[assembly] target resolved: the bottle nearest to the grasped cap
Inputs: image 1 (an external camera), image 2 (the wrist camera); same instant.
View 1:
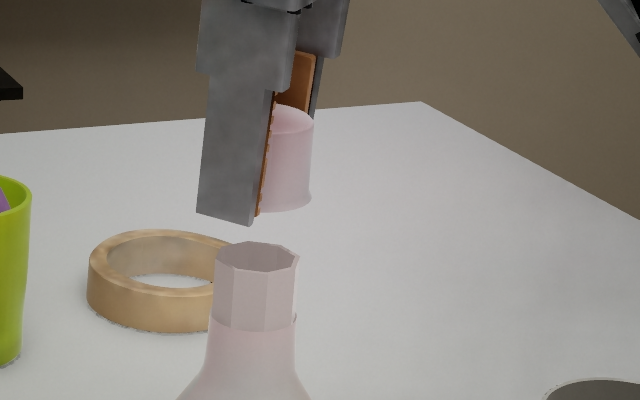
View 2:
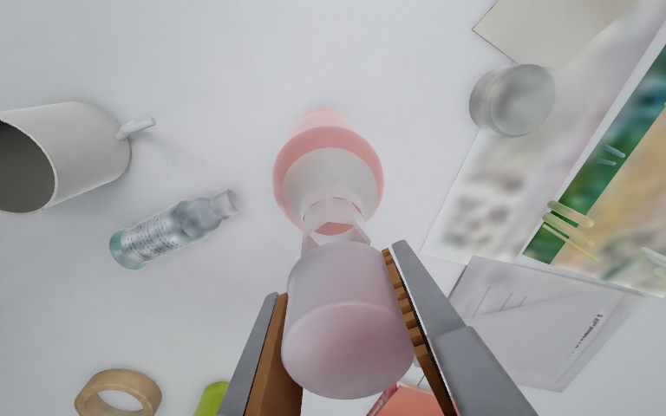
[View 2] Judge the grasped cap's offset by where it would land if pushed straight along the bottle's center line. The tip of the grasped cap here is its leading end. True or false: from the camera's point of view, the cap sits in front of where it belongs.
False
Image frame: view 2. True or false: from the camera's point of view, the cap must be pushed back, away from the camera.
False
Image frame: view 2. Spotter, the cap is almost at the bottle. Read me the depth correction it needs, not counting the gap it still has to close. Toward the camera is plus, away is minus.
+1.9 mm
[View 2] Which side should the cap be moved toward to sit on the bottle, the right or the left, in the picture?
left
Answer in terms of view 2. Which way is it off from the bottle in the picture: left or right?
Right
